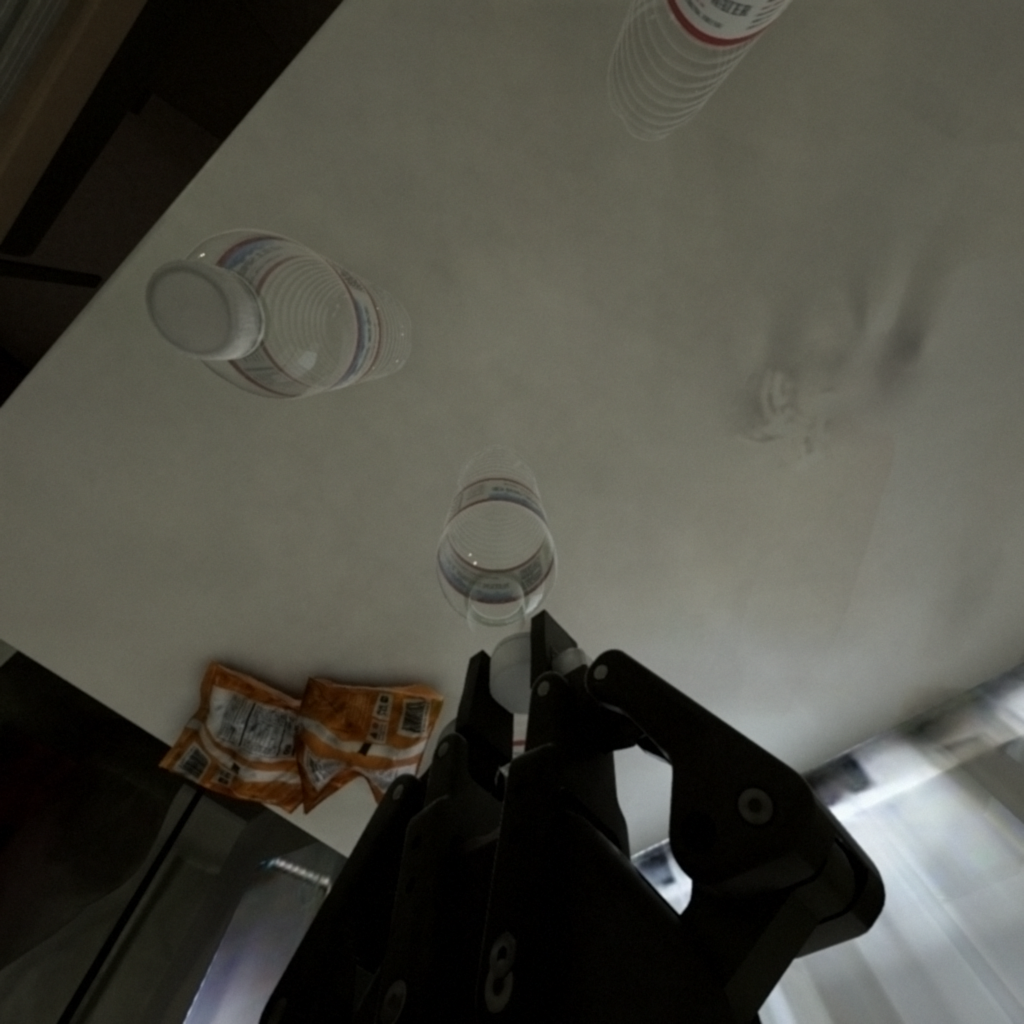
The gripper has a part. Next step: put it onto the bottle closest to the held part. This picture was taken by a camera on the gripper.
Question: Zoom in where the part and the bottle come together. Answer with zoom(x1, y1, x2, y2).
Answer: zoom(440, 540, 640, 740)
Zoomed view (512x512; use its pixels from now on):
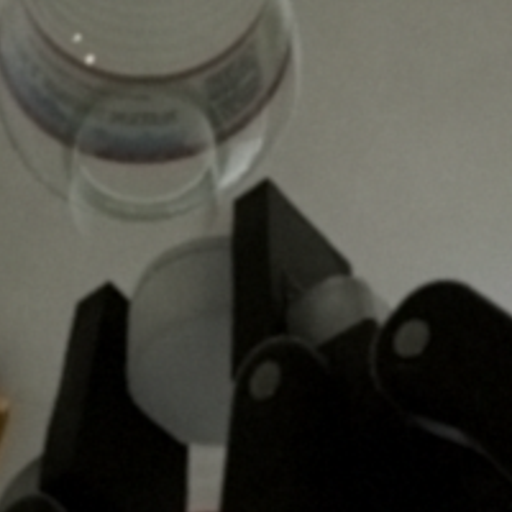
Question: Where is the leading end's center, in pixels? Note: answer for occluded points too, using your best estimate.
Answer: (219, 308)
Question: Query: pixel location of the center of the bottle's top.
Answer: (145, 152)
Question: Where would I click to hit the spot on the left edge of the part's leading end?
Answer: (129, 310)
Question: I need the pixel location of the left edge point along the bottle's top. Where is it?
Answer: (59, 157)
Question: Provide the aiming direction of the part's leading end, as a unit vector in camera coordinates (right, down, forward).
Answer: [0.01, -0.39, 0.92]
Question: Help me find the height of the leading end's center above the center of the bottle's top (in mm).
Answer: 25.6 mm
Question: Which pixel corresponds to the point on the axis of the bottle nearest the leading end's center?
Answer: (144, 247)
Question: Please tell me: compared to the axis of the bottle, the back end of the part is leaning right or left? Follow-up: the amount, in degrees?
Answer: Left, 2 degrees
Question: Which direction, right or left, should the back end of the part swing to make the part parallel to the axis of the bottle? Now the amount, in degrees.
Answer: Right, 2 degrees
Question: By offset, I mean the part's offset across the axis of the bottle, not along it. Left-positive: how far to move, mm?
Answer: 11.1 mm
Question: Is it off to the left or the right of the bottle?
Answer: right
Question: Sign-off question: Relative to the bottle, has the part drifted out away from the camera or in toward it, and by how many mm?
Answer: Out away from the camera, 12.2 mm
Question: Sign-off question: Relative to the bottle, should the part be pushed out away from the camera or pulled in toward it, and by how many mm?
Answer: In toward the camera, 12.2 mm
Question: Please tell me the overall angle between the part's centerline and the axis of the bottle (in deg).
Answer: 3 degrees
